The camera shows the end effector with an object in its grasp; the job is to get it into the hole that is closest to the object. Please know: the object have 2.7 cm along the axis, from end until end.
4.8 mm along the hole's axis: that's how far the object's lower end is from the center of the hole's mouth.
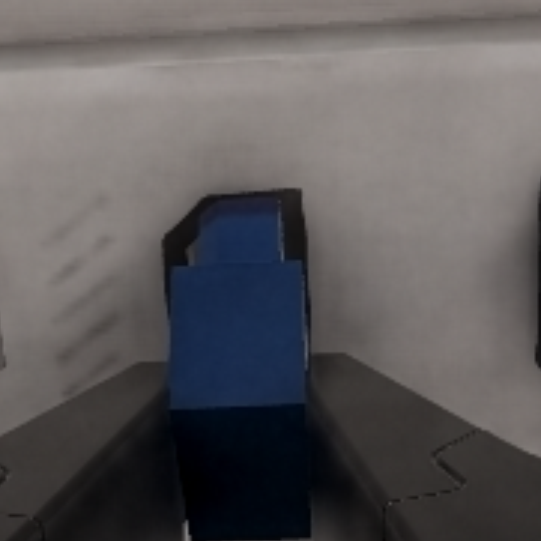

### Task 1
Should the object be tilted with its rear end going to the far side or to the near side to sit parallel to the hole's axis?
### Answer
near side

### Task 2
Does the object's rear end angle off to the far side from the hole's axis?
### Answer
yes

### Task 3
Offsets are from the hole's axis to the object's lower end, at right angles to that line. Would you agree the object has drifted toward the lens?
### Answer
Yes

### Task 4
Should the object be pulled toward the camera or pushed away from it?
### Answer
pushed

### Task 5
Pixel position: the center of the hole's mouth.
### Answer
(238, 294)

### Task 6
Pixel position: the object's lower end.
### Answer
(243, 257)

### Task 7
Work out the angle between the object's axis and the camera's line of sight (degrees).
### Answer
47°

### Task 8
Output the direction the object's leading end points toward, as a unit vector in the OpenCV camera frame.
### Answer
[-0.02, -0.78, 0.62]

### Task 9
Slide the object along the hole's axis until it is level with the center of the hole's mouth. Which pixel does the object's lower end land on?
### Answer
(243, 236)
